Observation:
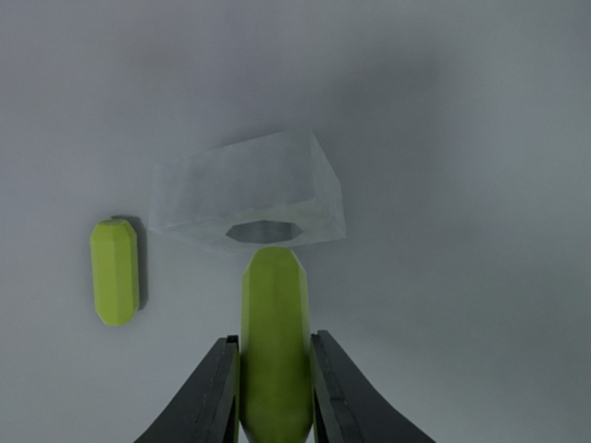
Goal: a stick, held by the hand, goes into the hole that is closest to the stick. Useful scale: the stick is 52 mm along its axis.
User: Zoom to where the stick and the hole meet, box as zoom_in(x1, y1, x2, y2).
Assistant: zoom_in(80, 133, 390, 443)
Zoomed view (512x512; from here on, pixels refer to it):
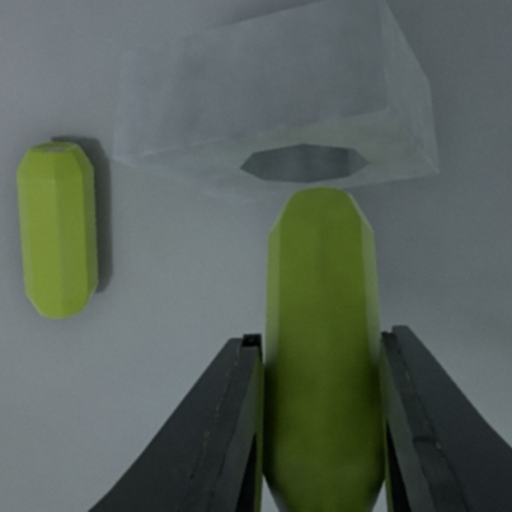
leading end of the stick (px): (320, 199)
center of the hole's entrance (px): (305, 165)
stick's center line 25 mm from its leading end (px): (323, 331)
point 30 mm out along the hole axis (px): (310, 330)
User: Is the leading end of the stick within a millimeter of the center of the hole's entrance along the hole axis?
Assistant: no
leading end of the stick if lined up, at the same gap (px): (306, 194)
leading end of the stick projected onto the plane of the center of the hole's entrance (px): (319, 171)
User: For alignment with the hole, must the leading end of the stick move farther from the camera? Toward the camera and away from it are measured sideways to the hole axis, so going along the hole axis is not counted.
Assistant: no
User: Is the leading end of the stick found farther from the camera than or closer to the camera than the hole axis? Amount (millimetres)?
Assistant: 4.5 mm farther
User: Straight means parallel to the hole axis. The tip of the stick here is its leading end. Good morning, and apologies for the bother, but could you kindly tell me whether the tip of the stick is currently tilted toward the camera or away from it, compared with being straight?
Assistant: Away
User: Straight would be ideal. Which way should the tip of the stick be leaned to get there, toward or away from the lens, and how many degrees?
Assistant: Toward the lens, 10°
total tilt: 10°
